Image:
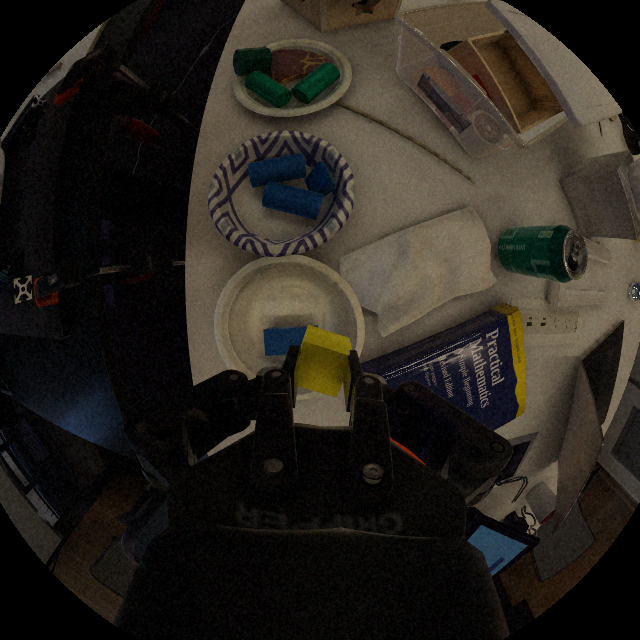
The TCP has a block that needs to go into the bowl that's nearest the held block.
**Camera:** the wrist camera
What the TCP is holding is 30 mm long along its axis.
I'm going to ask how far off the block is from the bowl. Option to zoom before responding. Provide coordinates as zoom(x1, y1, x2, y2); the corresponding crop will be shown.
zoom(110, 140, 500, 530)
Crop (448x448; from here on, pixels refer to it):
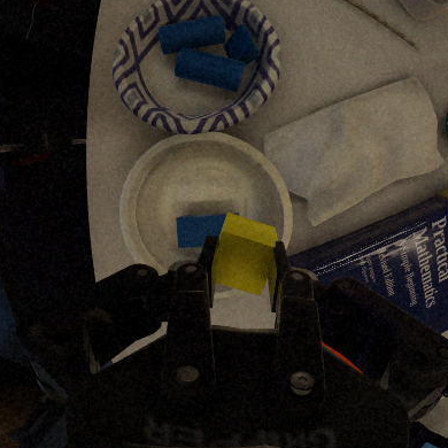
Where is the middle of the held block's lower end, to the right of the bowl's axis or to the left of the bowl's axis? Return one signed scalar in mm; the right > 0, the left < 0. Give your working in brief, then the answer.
Leading end at (243, 241), bowl at (202, 223)
Gap along the axis ≈ 72.8 mm
Pushed straight in, it lands at (243, 209)
Its miss has a component of 36.8 px to the right
Scale that way ≈ 1.18 px/mm
Offset = 36.8 / 1.18 = 31.2 mm
Answer: 31.2
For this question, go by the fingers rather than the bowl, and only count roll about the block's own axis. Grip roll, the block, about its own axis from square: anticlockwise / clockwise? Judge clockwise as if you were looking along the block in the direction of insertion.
clockwise
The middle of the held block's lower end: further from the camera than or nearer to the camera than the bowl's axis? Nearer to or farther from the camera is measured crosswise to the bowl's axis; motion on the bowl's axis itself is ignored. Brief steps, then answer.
Leading end at (243, 241), bowl at (202, 223)
Gap along the axis ≈ 72.8 mm
Pushed straight in, it lands at (243, 209)
Its miss has a component of 22.8 px nearer to the camera
Scale that way ≈ 1.13 px/mm
Offset = 22.8 / 1.13 = 20.2 mm
Answer: nearer
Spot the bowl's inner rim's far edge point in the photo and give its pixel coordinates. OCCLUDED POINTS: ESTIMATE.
(188, 290)
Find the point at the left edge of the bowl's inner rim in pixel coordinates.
(127, 203)
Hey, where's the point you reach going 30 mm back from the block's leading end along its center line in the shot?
(242, 265)
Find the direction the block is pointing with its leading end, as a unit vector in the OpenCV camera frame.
[0.02, -0.29, 0.96]
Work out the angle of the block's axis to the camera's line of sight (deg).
24 deg
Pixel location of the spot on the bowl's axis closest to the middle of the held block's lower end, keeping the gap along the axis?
(187, 258)
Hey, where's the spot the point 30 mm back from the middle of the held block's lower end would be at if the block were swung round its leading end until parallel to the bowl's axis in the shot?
(243, 263)
